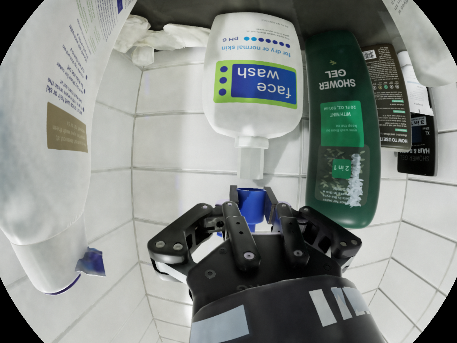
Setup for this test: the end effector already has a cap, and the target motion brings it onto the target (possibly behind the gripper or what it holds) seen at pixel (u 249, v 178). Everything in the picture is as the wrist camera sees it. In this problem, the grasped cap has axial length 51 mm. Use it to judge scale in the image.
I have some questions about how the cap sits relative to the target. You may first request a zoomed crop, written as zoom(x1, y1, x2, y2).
zoom(200, 140, 300, 240)
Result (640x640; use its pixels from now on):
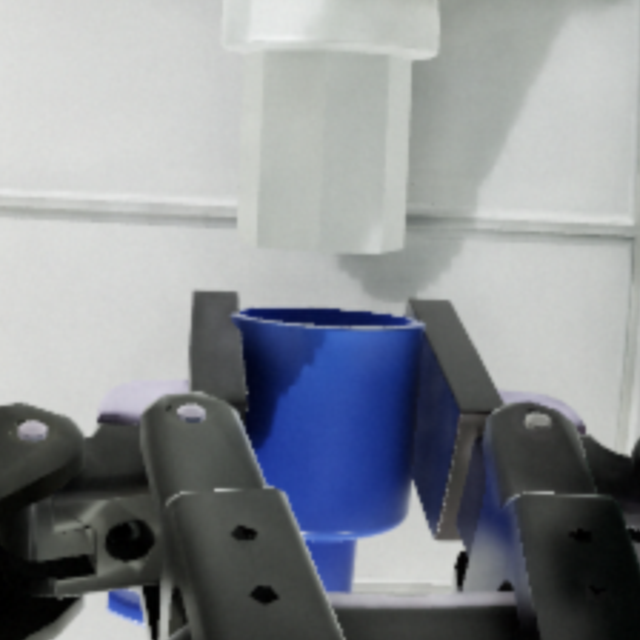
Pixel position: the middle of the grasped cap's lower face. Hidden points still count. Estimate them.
(326, 316)
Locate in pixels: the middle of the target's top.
(319, 245)
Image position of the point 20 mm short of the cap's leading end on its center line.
(318, 445)
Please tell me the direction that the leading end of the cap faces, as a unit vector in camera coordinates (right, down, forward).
[0.05, -1.00, 0.00]
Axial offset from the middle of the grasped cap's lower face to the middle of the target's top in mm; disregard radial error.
10.8 mm
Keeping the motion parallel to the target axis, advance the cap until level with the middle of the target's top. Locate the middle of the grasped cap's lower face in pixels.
(330, 245)
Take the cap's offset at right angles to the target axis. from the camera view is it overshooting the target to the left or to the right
to the right
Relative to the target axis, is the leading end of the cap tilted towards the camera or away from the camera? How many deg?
3° away
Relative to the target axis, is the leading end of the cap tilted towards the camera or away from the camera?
Away
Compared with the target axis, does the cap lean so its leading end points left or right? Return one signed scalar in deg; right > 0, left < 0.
0
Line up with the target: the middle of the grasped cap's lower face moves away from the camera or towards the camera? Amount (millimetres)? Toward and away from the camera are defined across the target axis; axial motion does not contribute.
Can't tell exactly from this view: somewhere between 5.0 mm towards and 16.0 mm away. A closer look or another angle would help.
